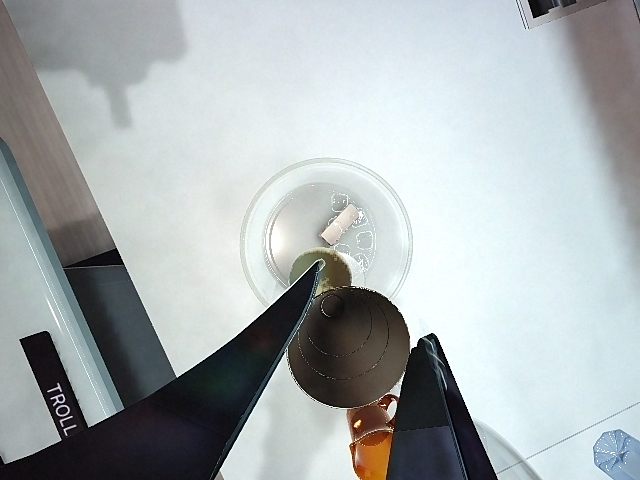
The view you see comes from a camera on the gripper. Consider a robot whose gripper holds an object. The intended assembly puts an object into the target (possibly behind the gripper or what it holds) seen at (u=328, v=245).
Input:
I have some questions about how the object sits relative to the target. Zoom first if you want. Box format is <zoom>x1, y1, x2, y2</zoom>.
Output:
<zoom>180, 100, 540, 460</zoom>
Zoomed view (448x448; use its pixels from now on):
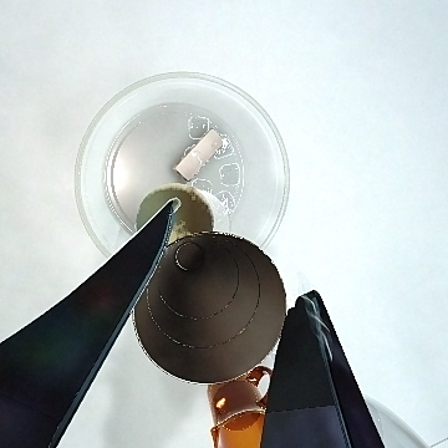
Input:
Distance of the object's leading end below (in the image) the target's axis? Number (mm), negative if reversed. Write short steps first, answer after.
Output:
Leading end at [175, 222], target at [185, 181]
Gap along the axis ≈ 9.2 mm
Pushed straight in, it lands at [174, 219]
Its miss has a component of 38.0 px toward the bottom of the picture
Scale that way ≈ 1.42 px/mm
Offset = 38.0 / 1.42 = 26.8 mm
Answer: 26.8
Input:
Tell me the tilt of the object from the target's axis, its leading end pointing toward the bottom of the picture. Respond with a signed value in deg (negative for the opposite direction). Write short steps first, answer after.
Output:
Leading end at [175, 222]
50 mm back along its center line: [183, 241]
If it were straight, that would be at [183, 240]
The difference has a component of 0.8 px toward the bottom of the picture
At about 1.93 px/mm, that's 0.8 / 1.93 = 0.4 mm
Its tail end leans asin(0.4 / 50) = 0° that way
Answer: 0
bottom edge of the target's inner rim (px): [185, 283]
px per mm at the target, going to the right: 1.4
